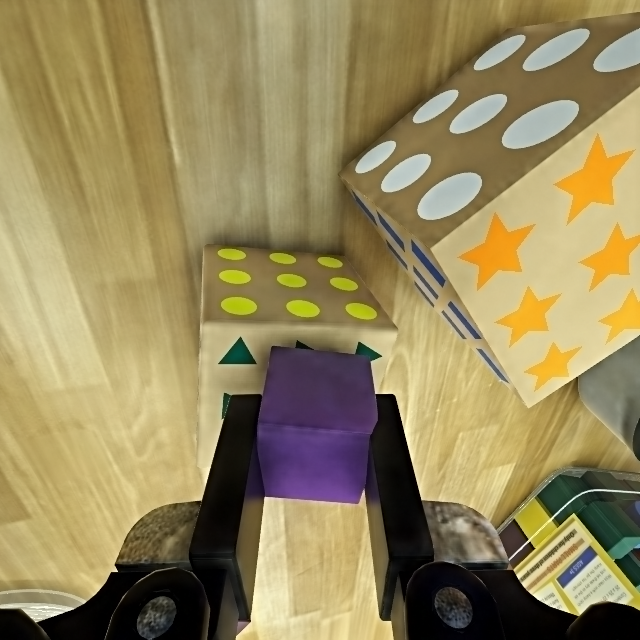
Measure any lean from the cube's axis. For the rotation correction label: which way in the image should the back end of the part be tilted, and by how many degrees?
Right, 14°

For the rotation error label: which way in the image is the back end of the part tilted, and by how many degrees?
Left, 14°

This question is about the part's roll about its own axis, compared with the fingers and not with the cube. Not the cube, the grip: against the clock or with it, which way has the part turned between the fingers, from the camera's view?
with

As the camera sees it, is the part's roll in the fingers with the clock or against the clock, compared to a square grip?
with the clock

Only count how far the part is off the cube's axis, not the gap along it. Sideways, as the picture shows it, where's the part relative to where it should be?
Too far right

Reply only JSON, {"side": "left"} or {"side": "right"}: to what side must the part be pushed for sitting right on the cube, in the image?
{"side": "left"}

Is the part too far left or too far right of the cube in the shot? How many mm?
Right, 7.0 mm

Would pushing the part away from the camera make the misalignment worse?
No

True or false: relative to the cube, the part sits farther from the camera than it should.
False

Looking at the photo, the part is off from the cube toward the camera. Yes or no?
Yes

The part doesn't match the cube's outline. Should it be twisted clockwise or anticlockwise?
clockwise

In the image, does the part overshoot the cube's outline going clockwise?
No.
